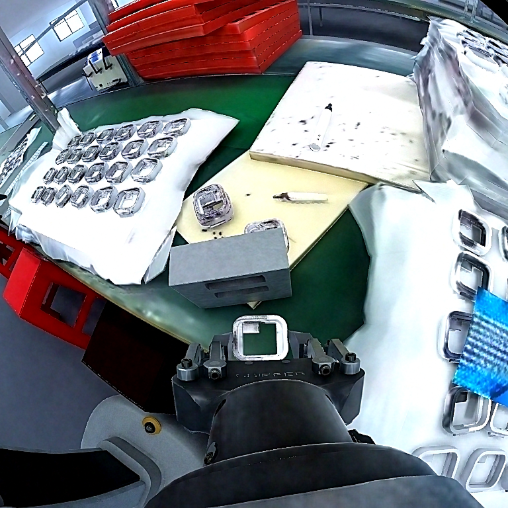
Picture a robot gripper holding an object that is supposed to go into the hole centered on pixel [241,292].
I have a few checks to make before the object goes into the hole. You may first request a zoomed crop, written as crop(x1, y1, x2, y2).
crop(210, 220, 360, 370)
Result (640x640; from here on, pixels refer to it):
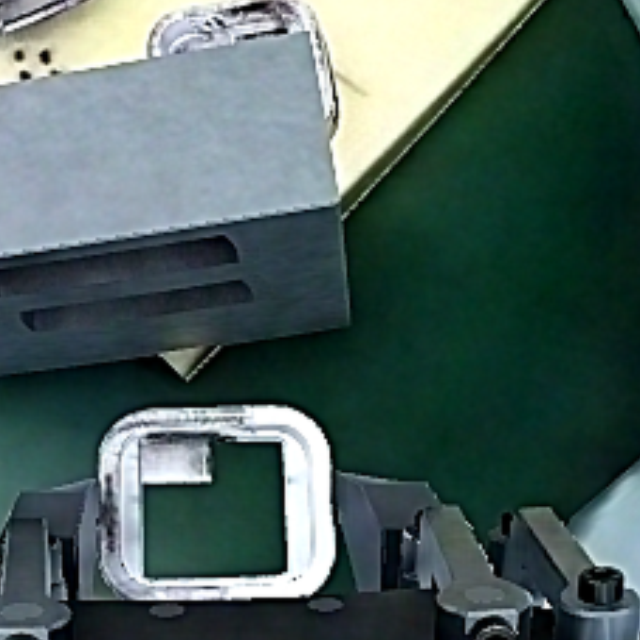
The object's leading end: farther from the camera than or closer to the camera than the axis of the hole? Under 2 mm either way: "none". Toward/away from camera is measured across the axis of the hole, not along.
closer
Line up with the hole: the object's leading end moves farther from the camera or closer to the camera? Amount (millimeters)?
12 mm farther
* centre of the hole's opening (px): (135, 307)
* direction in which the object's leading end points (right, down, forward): [-0.02, -0.91, 0.41]
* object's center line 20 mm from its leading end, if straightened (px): (222, 498)
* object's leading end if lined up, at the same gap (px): (145, 425)
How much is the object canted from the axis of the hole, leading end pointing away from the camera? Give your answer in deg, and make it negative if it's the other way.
-2
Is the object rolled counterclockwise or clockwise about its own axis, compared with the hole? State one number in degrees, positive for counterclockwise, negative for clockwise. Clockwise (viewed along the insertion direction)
-11
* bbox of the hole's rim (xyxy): [12, 278, 255, 332]
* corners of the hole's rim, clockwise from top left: (12, 312), (247, 278), (255, 300), (33, 332)
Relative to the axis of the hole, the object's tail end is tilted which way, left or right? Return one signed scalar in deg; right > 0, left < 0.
-4
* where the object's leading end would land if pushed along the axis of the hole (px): (198, 284)
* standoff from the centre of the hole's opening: 28 mm
